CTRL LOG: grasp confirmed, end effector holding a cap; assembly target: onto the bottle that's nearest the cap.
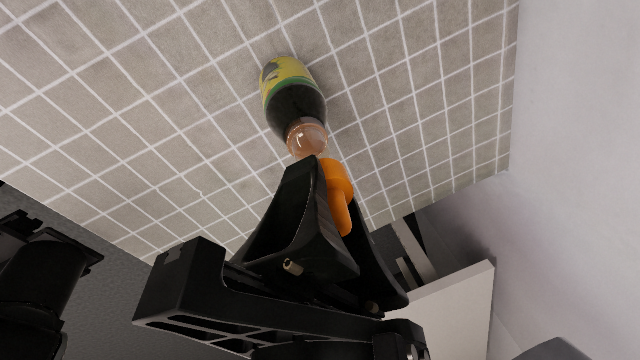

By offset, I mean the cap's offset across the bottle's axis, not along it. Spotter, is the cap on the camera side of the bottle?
Yes

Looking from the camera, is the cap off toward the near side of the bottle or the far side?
Near side
